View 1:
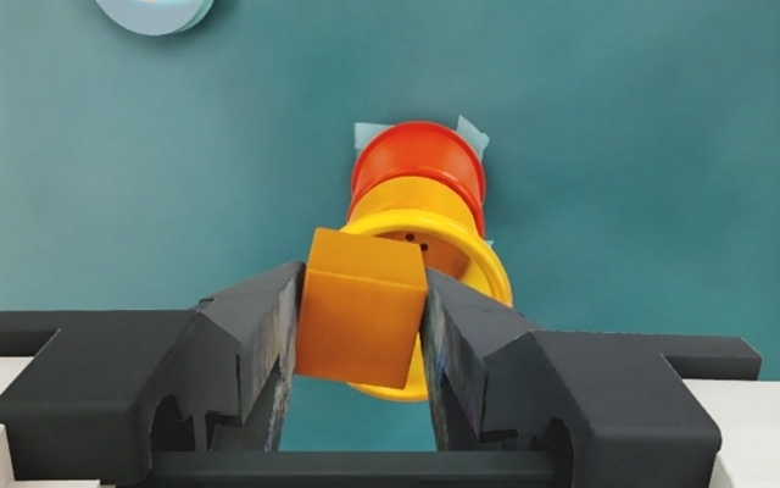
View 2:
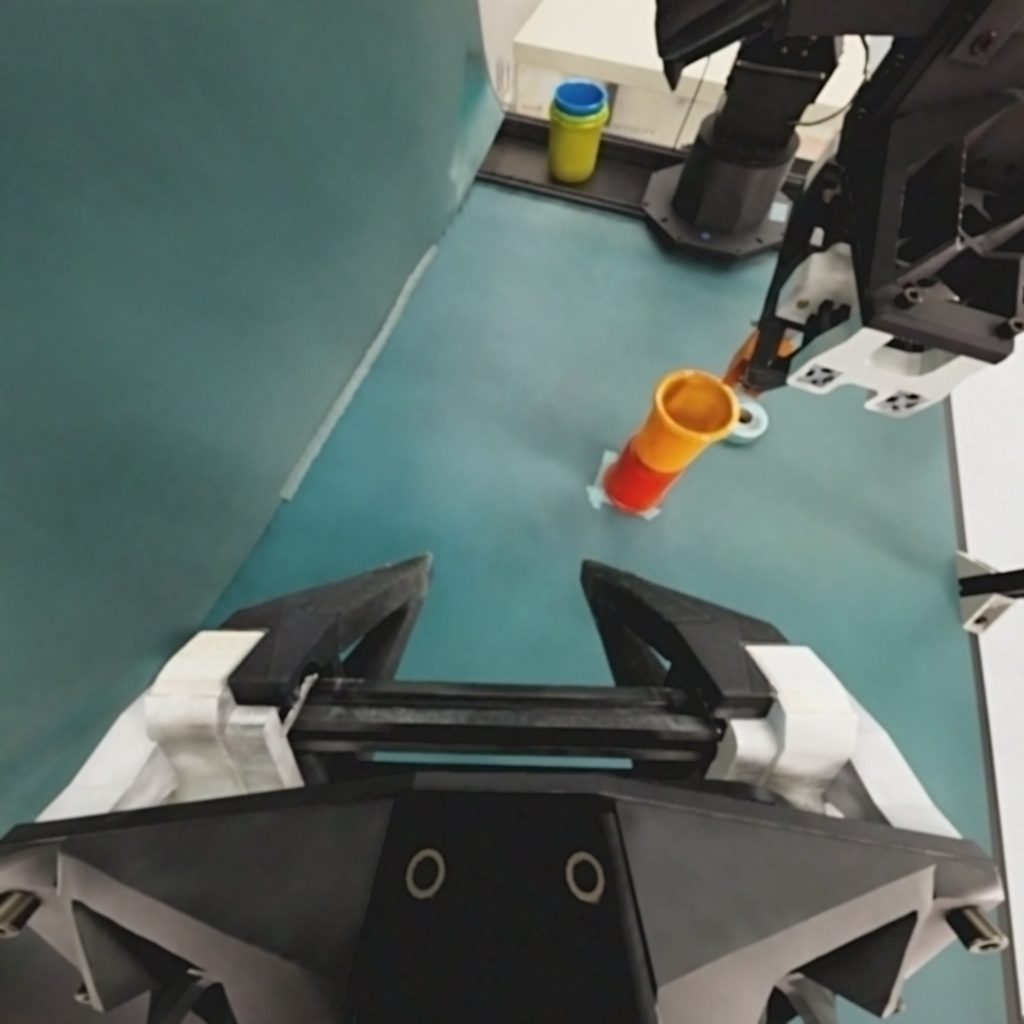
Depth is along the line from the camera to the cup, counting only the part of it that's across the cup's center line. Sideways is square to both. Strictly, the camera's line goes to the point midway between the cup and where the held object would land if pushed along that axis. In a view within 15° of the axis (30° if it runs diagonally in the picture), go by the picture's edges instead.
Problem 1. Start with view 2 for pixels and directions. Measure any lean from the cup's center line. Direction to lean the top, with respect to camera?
Away from the camera.

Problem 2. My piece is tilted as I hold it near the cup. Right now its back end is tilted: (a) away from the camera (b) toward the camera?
b

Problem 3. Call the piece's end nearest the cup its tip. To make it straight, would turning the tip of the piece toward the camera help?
Yes

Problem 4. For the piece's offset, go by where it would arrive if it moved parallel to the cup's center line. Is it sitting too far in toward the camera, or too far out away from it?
Too far out away from it

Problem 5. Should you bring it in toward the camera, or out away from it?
In toward the camera

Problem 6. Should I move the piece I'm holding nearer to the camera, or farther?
I should move it nearer.

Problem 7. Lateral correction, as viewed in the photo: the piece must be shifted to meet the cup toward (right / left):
Left

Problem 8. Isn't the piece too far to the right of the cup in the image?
Yes
